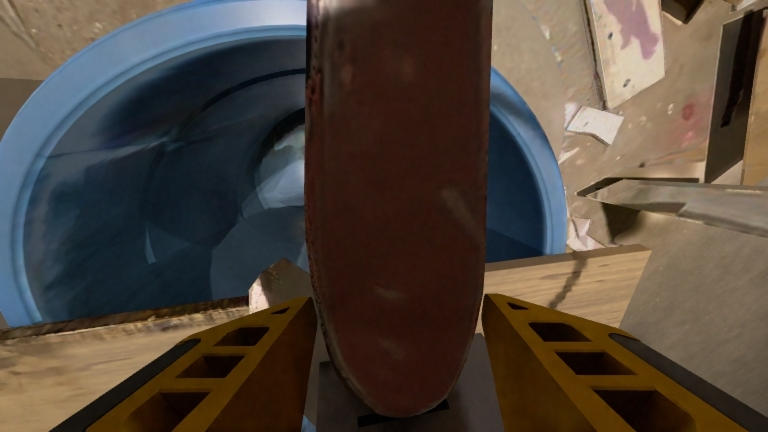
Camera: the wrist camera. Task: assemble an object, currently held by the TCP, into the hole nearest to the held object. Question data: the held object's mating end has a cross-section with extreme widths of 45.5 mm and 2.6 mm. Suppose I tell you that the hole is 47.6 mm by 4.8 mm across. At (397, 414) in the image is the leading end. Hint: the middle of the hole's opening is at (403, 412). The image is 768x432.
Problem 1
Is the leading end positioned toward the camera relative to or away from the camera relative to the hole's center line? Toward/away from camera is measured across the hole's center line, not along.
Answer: toward
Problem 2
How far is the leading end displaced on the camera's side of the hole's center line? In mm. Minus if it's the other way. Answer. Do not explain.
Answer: 2
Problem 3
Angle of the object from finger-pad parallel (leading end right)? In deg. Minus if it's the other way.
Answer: -2
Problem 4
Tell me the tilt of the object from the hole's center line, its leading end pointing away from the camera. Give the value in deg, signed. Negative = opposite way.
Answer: 4
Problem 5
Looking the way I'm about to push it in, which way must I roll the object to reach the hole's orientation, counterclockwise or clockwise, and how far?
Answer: Counterclockwise, 12°.
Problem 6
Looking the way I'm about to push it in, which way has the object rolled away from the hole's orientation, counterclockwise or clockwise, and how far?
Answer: Clockwise, 12°.
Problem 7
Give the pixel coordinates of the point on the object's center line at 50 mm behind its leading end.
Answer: (397, 352)
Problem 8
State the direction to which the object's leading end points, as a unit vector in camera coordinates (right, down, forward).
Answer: [0.02, 0.88, 0.48]
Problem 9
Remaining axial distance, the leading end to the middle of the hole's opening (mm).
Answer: 1 mm
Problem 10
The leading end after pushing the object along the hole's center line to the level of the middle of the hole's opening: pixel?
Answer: (397, 416)
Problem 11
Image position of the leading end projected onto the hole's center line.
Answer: (403, 411)
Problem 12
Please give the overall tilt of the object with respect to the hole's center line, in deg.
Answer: 4°
